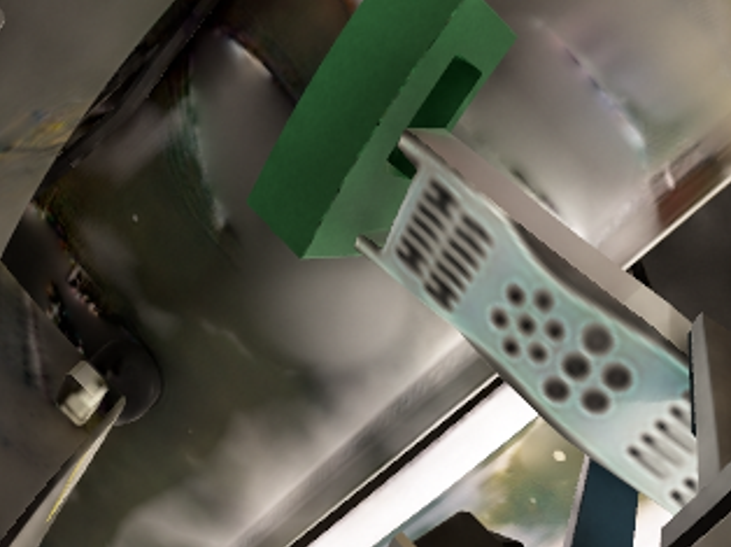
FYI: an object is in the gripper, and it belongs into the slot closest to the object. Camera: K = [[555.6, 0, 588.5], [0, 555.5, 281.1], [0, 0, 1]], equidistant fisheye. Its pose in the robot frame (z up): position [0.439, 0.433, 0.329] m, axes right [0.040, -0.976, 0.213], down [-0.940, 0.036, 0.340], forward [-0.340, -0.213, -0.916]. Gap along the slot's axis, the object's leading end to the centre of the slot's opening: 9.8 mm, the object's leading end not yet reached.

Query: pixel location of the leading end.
(395, 187)

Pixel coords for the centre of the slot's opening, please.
(432, 119)

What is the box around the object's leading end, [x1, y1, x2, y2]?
[350, 126, 445, 249]

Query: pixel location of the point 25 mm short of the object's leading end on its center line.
(439, 225)

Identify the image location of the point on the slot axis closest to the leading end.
(448, 132)

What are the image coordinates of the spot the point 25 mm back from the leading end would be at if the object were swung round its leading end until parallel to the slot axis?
(440, 225)

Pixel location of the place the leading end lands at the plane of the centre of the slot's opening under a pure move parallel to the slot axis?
(379, 174)

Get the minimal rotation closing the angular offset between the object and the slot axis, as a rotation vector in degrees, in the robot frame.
[1, 0, 1]

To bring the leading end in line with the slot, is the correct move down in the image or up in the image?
up

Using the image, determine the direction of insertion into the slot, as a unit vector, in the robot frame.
[0.50, 0.72, -0.48]

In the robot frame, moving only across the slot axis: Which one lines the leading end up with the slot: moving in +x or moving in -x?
+x

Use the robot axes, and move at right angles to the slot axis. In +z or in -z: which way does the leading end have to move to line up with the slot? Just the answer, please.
-z

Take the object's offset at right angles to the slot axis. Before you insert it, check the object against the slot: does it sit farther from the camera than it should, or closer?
Closer

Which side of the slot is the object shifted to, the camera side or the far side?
The camera side, 6.5 mm.

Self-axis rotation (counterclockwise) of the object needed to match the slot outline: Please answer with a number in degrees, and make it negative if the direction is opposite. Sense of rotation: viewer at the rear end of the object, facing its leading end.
-15

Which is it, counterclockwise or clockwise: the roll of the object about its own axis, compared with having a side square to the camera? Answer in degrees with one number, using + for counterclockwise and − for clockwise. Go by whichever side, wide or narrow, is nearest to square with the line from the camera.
30

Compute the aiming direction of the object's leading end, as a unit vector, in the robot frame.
[0.51, 0.70, -0.49]

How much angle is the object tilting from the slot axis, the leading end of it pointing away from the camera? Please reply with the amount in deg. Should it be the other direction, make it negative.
0
